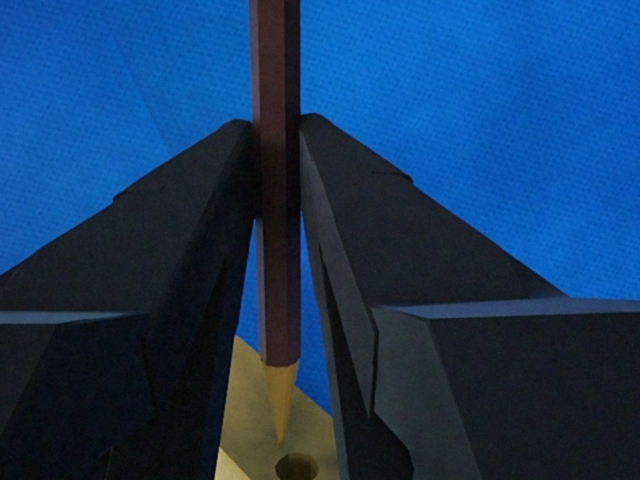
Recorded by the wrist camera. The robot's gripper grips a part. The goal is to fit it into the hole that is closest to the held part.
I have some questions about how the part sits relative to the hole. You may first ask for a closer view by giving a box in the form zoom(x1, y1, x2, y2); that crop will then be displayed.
zoom(150, 260, 370, 480)
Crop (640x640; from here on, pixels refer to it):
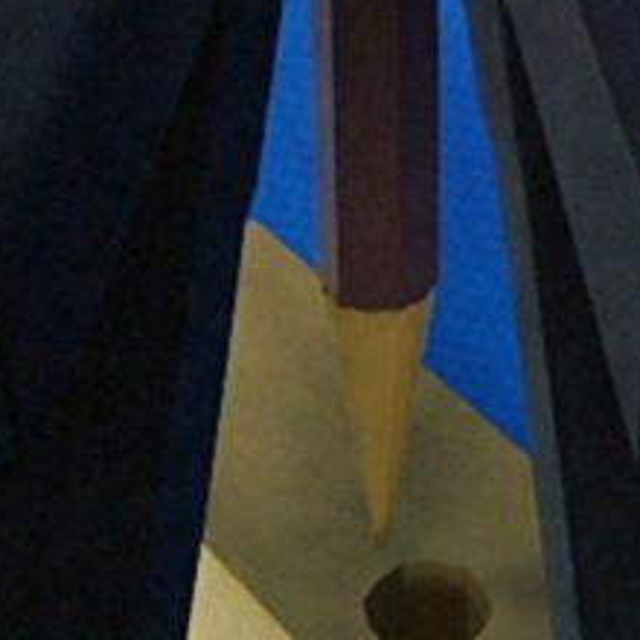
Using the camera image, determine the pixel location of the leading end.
(382, 548)
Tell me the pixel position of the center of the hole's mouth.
(427, 607)
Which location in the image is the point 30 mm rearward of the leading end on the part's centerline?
(375, 130)
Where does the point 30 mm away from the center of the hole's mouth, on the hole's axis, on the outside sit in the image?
(423, 221)
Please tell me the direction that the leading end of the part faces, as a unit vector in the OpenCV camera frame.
[-0.01, 0.90, 0.43]
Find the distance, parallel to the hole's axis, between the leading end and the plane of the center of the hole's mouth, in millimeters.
3 mm
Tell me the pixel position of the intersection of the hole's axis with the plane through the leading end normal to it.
(427, 574)
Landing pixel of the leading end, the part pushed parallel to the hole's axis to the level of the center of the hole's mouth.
(382, 581)
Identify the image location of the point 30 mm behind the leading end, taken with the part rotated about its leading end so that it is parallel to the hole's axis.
(372, 156)
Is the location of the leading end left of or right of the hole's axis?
Left
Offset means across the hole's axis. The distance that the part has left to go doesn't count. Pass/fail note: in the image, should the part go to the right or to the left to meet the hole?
To the right
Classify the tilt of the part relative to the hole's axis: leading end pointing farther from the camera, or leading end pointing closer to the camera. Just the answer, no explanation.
Closer
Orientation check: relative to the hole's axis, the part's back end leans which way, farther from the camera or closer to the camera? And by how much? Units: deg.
Farther, 5.0°
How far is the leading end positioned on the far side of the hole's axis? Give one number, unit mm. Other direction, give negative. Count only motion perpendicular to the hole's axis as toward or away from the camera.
2
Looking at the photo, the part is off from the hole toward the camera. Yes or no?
No
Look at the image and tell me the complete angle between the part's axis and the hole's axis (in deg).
5.0°
